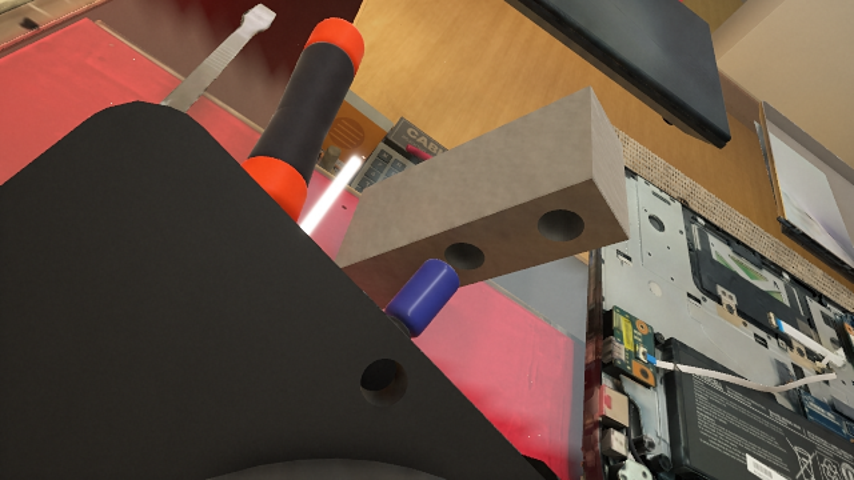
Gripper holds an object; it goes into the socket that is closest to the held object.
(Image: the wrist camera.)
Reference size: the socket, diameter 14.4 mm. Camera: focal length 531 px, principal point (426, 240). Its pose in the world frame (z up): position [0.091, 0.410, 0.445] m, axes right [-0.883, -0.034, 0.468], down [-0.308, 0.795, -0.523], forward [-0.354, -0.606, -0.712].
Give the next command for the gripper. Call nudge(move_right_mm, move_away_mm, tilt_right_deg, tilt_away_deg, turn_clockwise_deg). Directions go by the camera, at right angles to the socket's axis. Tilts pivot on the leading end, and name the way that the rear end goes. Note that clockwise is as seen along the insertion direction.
nudge(5.6, 9.8, 24, -5, 0)
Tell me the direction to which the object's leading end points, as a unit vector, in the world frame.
[-0.49, -0.84, 0.23]
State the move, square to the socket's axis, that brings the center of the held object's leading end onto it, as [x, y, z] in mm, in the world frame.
[-8.9, 1.6, -6.8]
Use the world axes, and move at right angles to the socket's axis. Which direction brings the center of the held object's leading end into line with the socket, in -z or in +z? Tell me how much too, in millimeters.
-z, 6.8 mm
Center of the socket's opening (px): (464, 256)
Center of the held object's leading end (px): (444, 272)
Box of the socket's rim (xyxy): [444, 242, 484, 269]
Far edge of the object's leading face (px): (442, 283)
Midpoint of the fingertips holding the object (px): (301, 433)
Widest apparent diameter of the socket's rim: 41 px
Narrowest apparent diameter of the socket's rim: 26 px
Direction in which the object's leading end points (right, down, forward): [0.57, -0.63, 0.52]
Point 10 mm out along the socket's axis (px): (460, 278)
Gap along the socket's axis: 16.4 mm
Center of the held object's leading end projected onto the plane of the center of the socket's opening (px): (452, 234)
